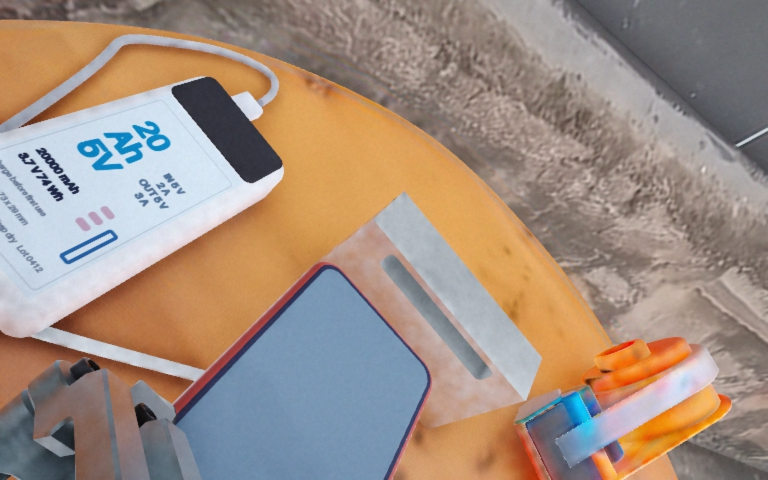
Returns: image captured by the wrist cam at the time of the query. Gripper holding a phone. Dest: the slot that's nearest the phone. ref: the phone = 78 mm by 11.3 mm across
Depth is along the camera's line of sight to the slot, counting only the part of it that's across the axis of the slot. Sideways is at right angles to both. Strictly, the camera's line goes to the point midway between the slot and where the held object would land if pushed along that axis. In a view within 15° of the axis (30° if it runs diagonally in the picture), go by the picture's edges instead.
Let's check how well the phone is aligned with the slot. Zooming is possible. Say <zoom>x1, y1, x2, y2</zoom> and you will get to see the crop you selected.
<zoom>200, 60, 620, 480</zoom>
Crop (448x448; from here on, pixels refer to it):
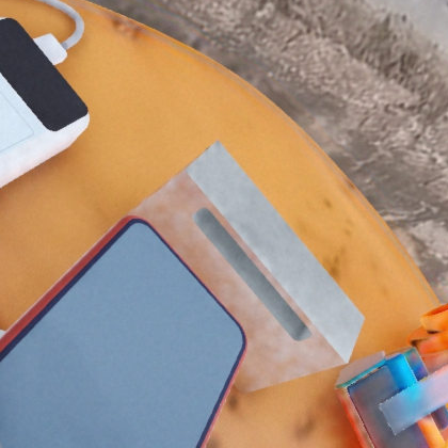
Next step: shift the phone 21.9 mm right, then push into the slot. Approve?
Not yet. Tilt the phone's rear end 4° left and 6° farther from the camera, pivoting on its leading end. Then make that move, and push it straight in.
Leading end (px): (189, 276)
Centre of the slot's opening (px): (251, 275)
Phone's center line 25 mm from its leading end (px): (165, 312)
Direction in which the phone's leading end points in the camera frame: [0.38, -0.44, 0.81]
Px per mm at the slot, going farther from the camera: 1.5
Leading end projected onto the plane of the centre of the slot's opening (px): (214, 246)
